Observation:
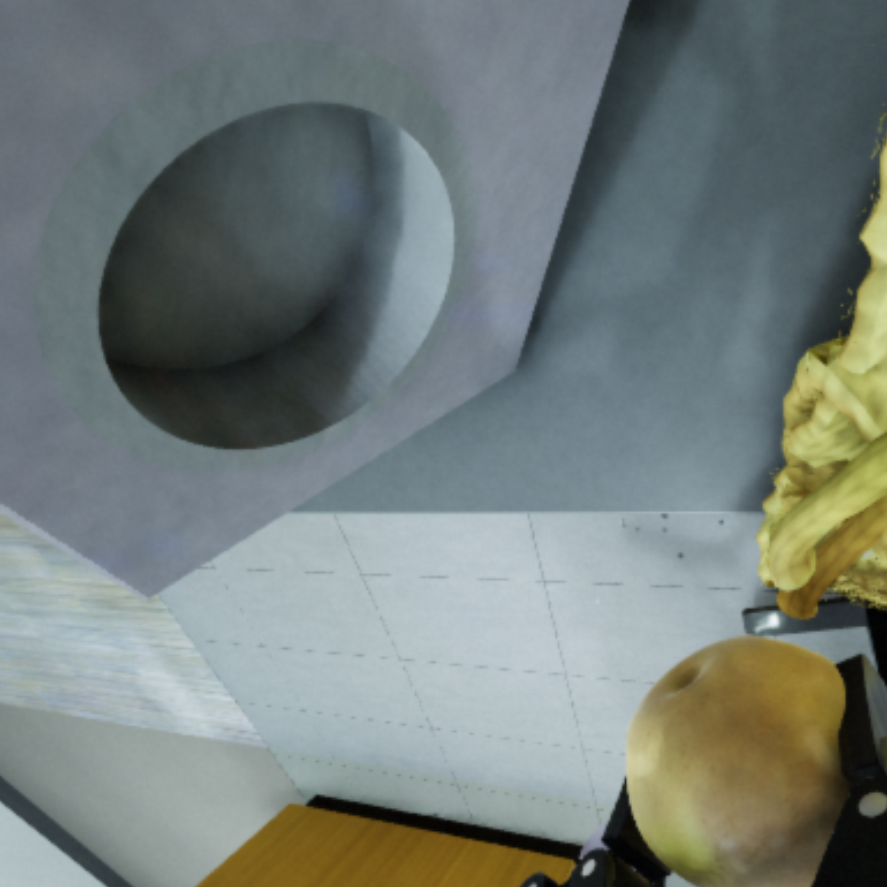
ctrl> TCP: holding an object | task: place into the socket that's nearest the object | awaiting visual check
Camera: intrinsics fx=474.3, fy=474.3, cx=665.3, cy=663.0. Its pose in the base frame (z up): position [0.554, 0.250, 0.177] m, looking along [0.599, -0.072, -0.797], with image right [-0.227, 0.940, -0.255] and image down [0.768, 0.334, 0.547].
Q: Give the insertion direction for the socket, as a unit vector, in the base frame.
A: [-0.53, -0.85, 0.00]

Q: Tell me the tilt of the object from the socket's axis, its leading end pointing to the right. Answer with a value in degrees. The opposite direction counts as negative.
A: 6

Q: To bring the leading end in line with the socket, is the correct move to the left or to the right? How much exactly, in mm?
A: left, 1.0 mm

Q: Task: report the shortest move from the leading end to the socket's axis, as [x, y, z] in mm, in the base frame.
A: [-3.2, 2.0, 7.4]

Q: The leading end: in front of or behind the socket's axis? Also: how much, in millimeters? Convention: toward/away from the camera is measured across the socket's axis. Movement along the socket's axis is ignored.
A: behind, 8.2 mm

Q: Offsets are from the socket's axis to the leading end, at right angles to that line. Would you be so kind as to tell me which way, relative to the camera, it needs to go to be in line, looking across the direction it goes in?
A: Toward the camera

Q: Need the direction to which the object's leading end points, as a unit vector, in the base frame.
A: [-0.60, -0.80, -0.06]

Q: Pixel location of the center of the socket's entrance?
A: (317, 315)

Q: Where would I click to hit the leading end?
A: (681, 675)

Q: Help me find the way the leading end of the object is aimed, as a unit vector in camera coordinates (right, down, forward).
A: [-0.60, -0.76, -0.26]

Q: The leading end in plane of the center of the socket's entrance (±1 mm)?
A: no

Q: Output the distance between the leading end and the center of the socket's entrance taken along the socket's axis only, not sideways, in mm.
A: 99.4 mm

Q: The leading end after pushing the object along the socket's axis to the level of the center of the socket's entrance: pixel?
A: (343, 333)
